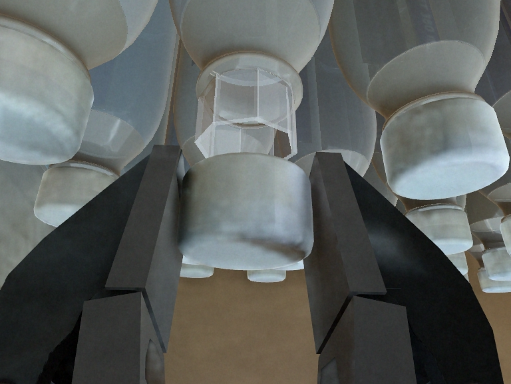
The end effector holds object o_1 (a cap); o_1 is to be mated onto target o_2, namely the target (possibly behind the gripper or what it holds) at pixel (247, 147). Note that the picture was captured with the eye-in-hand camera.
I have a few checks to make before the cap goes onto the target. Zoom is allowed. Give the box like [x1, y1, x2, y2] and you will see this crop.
[90, 80, 350, 340]
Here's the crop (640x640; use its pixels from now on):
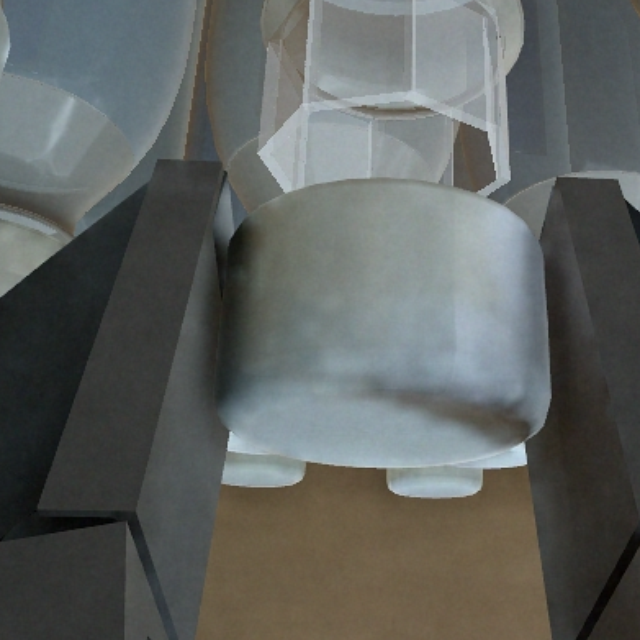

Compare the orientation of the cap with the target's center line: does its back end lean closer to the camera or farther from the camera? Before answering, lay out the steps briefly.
If it were straight, the cap would be seen about 66° from end-on
It's seen about 63° from end-on
Its back end leans 66 - 63 = 3° closer to the camera, so its leading end points farther from the camera
Final answer: Closer

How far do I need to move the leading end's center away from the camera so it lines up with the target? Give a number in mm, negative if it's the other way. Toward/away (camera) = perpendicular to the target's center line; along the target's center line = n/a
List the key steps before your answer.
Leading end at (386, 261), target at (387, 167)
Gap along the axis ≈ 9.7 mm
Pushed straight on, it lands at (387, 180)
Its miss has a component of 13.3 px farther from the camera
Scale that way ≈ 4.79 px/mm
Offset = 13.3 / 4.79 = 2.8 mm
Final answer: -2.8

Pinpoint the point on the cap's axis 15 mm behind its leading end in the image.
(382, 400)

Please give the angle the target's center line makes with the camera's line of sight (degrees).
59 deg

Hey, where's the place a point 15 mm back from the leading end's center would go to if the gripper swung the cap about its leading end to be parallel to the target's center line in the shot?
(382, 403)
